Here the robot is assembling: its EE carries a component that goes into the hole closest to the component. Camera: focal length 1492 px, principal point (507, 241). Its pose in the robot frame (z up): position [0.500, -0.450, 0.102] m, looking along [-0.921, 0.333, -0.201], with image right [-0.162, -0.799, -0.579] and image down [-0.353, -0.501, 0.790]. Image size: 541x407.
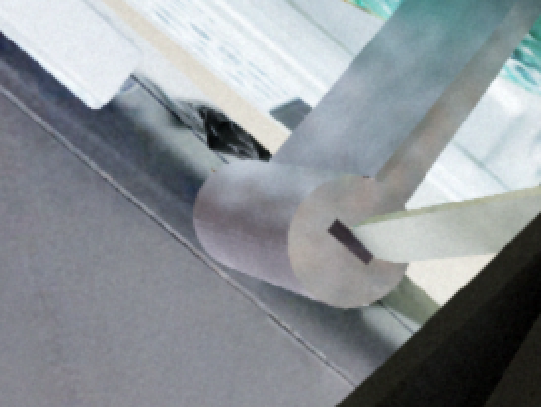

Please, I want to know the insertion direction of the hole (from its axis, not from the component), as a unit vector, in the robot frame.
[-0.73, 0.69, 0.00]
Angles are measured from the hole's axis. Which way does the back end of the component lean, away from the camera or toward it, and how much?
Toward the camera, 4 degrees.
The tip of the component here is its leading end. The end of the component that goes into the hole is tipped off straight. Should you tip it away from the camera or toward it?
toward
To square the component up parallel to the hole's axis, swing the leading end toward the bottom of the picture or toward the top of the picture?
up
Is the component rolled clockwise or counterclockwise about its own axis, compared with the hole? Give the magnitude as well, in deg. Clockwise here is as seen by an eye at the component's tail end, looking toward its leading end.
clockwise, 7 deg
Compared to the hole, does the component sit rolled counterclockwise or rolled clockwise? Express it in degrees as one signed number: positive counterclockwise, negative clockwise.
-7
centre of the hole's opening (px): (351, 242)
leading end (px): (363, 243)
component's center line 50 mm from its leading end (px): (523, 220)
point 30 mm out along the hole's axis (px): (441, 265)
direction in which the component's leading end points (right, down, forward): [-0.40, 0.05, 0.91]
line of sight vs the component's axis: 18 deg
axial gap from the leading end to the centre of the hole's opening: 3.2 mm
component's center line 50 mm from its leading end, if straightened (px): (537, 288)
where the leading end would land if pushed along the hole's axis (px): (355, 241)
